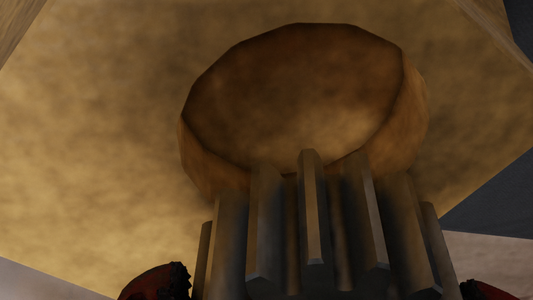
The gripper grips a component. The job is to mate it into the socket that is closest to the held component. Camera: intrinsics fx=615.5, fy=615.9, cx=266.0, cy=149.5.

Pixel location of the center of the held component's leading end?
(318, 242)

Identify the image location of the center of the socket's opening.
(304, 136)

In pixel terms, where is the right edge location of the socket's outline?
(429, 104)

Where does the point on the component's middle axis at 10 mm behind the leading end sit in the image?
(321, 284)

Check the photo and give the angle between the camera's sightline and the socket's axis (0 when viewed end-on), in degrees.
39

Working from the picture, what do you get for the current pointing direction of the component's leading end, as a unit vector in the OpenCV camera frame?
[0.02, -0.58, 0.82]

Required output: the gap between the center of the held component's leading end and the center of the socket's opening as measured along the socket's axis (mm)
9

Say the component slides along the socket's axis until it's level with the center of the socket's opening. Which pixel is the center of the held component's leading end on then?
(310, 208)

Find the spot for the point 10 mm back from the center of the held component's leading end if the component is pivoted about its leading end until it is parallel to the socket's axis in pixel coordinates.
(329, 287)

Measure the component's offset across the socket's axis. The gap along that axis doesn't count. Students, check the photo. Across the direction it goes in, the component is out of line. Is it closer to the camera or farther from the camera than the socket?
Farther

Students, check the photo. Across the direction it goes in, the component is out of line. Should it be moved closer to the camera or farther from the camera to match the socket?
Closer

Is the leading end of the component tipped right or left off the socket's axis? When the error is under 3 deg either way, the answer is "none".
Right

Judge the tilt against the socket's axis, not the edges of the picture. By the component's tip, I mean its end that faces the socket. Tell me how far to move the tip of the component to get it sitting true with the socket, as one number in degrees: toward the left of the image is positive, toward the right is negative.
6°

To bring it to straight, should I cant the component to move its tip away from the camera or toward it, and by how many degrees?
Tip toward the camera, 6°

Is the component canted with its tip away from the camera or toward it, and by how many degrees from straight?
Tip away from the camera, 6°
